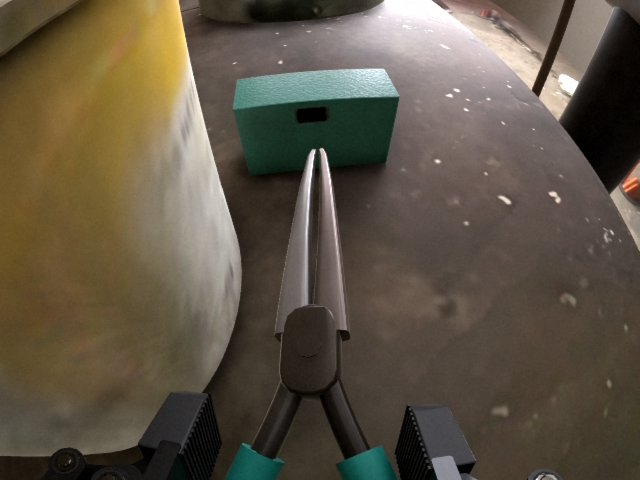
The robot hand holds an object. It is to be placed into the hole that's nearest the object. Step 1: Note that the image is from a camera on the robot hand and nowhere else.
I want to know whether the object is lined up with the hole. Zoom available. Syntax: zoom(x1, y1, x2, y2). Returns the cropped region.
zoom(230, 50, 420, 240)
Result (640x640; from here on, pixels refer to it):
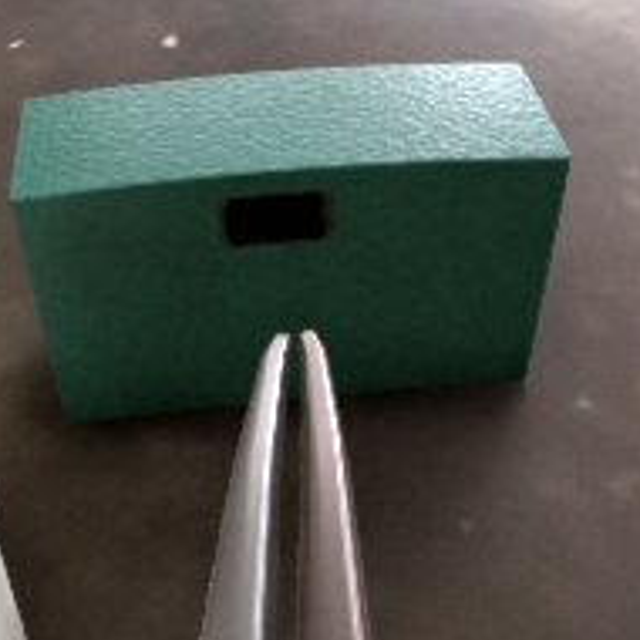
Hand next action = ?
Swing the object's back end 6.2 deg right and 10.4 deg farther from the camera, pivoting on its leading end. Turn it 8.5 deg clockwise, as seen from its back end. Move the object 2.8 mm farther from the camera. Then push it straight in.
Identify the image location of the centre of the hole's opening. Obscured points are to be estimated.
[276, 219]
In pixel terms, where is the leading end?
[295, 340]
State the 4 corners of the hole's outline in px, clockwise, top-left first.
[223, 200], [328, 191], [328, 238], [226, 246]
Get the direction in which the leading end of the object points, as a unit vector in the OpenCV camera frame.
[0.01, -0.77, 0.64]
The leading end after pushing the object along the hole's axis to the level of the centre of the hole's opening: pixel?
[270, 205]
